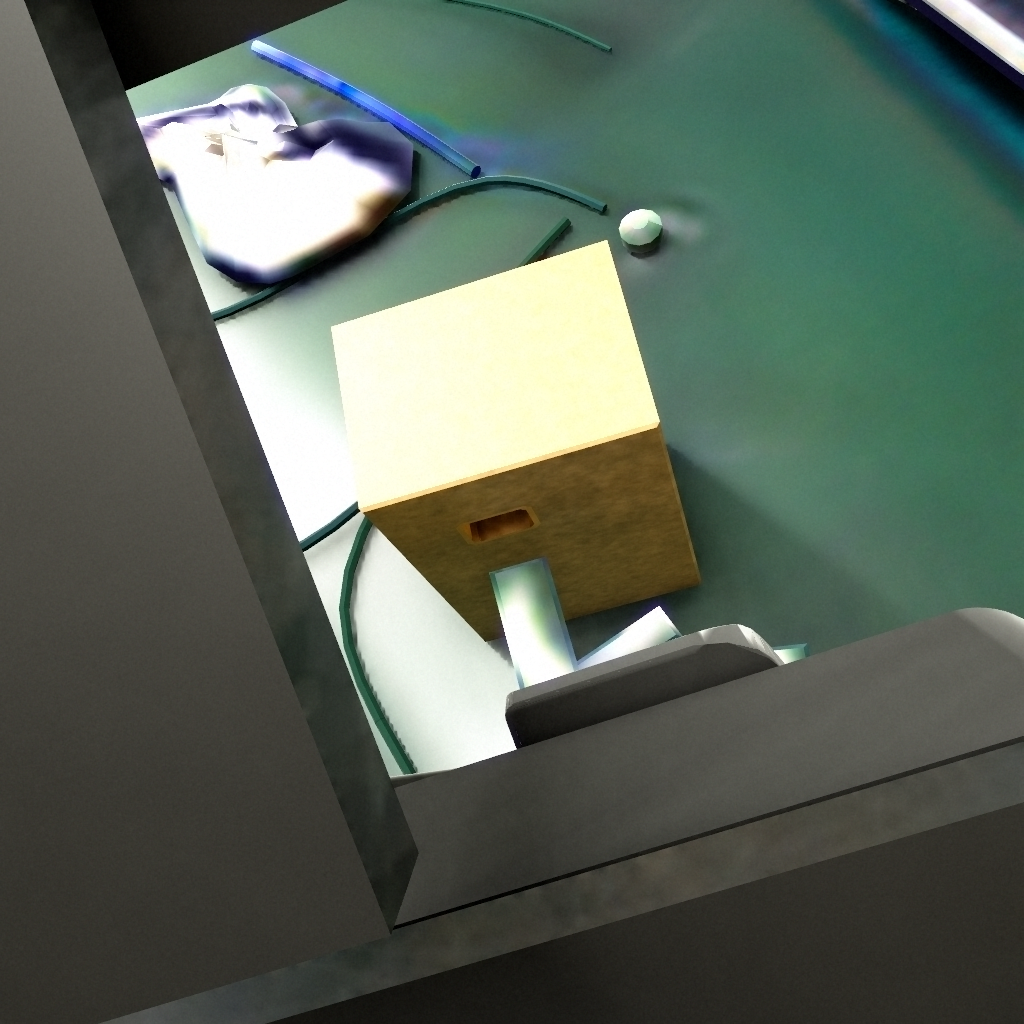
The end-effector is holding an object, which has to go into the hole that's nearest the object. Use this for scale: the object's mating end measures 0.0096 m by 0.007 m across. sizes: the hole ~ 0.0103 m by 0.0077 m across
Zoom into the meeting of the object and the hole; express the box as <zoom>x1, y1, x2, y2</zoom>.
<zoom>350, 430, 650, 730</zoom>
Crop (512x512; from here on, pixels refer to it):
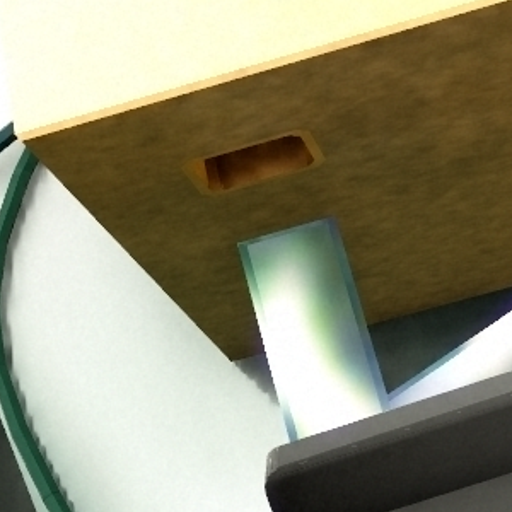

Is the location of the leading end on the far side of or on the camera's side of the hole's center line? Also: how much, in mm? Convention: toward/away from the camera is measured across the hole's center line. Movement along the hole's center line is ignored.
0.5 mm to the far side

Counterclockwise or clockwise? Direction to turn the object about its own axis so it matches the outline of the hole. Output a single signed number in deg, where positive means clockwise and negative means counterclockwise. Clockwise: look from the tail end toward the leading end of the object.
-7

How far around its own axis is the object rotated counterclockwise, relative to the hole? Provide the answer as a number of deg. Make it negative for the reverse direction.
-7

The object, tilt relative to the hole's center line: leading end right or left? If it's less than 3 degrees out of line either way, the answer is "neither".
neither

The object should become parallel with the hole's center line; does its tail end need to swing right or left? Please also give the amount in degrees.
0 degrees

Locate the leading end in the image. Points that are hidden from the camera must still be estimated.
x=289, y=238

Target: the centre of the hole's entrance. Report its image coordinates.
x=254, y=163

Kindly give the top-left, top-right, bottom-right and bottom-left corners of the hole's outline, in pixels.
x=189, y=163, x=298, y=132, x=316, y=163, x=212, y=193

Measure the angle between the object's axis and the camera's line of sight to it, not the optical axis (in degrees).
67

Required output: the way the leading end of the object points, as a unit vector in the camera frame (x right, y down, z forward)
[-0.19, -0.88, 0.44]

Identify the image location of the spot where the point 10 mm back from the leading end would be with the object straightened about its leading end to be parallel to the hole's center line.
x=311, y=341
